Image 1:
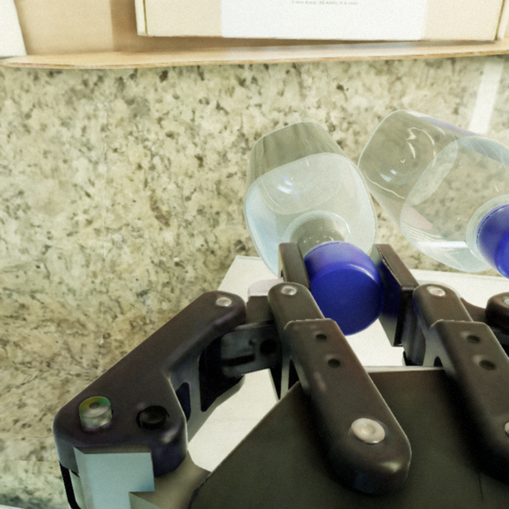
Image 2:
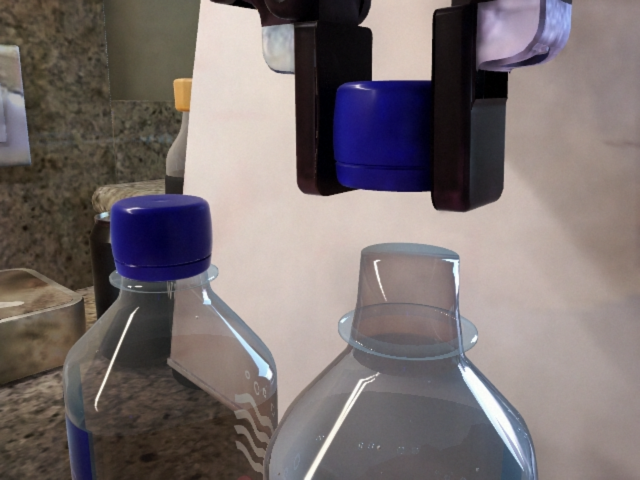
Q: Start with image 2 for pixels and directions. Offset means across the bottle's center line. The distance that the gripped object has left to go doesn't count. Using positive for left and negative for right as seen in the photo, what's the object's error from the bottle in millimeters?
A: +3 mm
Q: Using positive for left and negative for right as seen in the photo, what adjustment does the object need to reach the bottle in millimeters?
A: -3 mm
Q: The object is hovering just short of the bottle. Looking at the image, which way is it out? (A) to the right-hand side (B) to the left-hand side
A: B
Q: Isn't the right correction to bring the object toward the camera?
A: No
